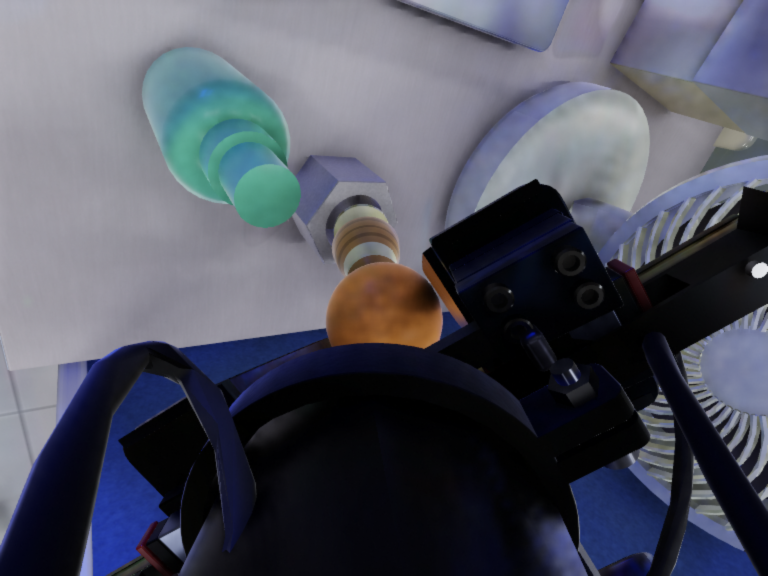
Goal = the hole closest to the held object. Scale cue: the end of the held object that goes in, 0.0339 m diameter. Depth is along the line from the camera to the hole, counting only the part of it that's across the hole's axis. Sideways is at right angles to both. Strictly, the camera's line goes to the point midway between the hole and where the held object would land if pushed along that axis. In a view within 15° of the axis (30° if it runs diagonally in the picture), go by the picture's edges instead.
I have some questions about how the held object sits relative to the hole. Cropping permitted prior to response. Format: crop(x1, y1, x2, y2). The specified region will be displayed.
crop(230, 50, 550, 370)
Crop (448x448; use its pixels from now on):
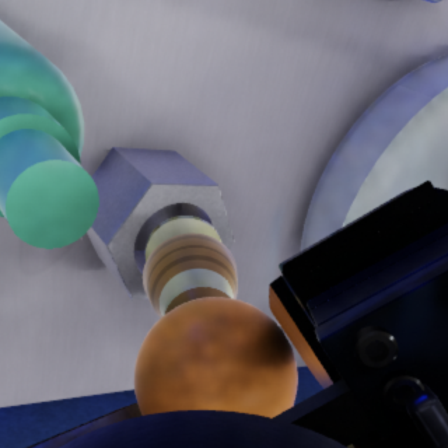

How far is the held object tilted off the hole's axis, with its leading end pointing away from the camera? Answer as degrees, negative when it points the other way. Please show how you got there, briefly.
Leading end at x=183, y=252
50 mm back along its center line: x=200, y=318
If it were straight, that would be at x=251, y=320
The difference has a component of 29.3 px toward the camera
At about 2.14 px/mm, that's 29.3 / 2.14 = 13.7 mm
Its rear end leans asin(13.7 / 50) = 16° that way, so its leading end points away from the camera
Answer: +16

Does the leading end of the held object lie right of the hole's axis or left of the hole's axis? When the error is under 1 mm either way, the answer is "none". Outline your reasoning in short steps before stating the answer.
Leading end at x=183, y=252, hole at x=174, y=244
Gap along the axis ≈ 7.1 mm
Pushed straight in, it lands at x=175, y=243
Its miss has a component of 0.9 px right
Scale that way ≈ 2.55 px/mm
Offset = 0.9 / 2.55 = 0.4 mm
Answer: none

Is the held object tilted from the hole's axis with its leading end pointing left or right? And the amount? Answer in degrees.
Right, 13°
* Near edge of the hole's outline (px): x=148, y=217
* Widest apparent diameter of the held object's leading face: 78 px
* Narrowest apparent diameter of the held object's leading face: 70 px
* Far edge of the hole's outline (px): x=198, y=268
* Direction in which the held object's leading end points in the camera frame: [-0.15, -0.53, 0.83]
